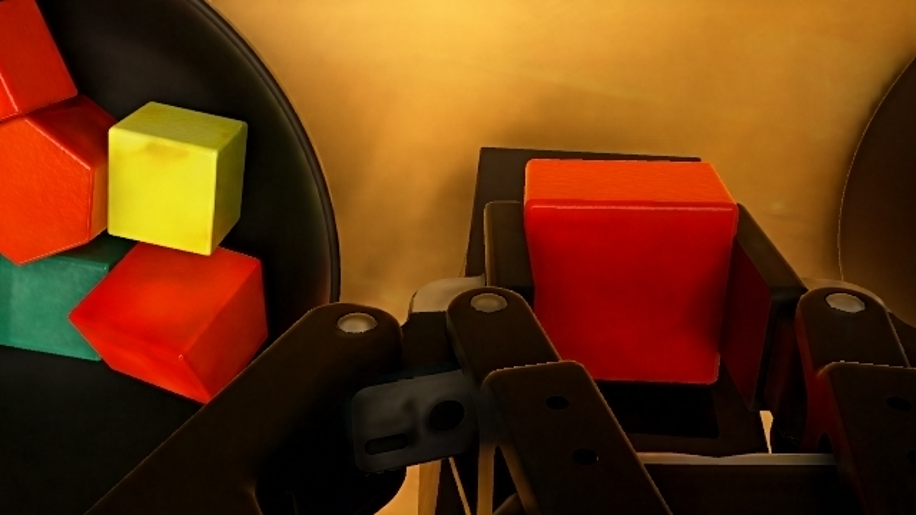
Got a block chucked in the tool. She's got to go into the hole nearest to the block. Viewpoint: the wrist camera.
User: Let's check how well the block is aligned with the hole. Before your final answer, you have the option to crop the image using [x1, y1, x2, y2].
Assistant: [400, 45, 870, 515]
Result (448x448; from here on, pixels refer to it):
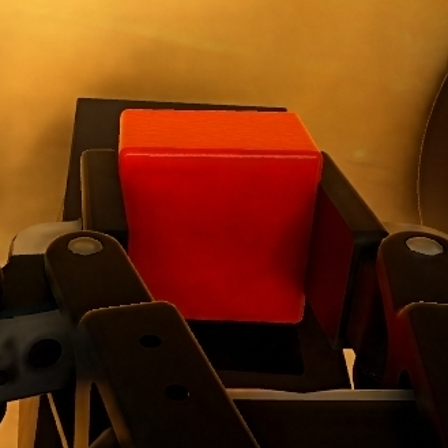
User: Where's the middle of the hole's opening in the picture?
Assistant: (196, 311)
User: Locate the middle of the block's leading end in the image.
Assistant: (203, 290)
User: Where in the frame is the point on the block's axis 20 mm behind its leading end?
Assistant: (209, 202)
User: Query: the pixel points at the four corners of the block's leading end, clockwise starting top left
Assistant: (117, 259), (281, 264), (303, 326), (115, 318)
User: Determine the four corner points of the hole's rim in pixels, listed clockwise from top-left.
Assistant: (102, 256), (285, 267), (305, 375), (96, 361)
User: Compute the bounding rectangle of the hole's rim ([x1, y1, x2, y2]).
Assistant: [96, 256, 305, 375]
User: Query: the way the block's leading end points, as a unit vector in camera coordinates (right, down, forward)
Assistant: [0.01, 0.92, 0.40]
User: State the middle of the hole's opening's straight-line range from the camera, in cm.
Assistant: 17.9 cm
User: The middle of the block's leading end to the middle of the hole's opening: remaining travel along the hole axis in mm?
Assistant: 7 mm
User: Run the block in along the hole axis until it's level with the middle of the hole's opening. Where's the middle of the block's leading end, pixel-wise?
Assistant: (199, 312)
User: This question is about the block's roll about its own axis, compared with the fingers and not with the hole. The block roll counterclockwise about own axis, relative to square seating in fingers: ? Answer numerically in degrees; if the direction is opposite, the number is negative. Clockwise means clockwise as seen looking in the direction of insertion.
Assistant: -4
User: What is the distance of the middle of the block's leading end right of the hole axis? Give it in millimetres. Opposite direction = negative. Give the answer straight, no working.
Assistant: 1
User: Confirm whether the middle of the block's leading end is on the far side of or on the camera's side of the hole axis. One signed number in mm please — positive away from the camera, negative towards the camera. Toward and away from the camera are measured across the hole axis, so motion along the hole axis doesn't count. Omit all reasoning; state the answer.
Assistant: 0
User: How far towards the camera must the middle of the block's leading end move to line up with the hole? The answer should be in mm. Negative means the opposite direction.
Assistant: 0
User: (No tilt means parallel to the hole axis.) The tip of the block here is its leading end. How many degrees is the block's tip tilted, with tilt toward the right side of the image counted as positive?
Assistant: 5°
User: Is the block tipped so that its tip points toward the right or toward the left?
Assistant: Its tip points toward the right.
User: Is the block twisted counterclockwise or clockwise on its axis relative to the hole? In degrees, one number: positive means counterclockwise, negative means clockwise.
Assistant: 0
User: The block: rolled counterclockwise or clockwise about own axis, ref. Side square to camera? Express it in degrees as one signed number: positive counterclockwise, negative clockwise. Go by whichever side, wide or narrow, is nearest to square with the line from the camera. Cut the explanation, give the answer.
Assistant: 6
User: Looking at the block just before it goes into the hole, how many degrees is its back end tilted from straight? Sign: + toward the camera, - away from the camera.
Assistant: -16°
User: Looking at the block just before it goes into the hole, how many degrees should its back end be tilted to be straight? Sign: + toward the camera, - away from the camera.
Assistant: +16°
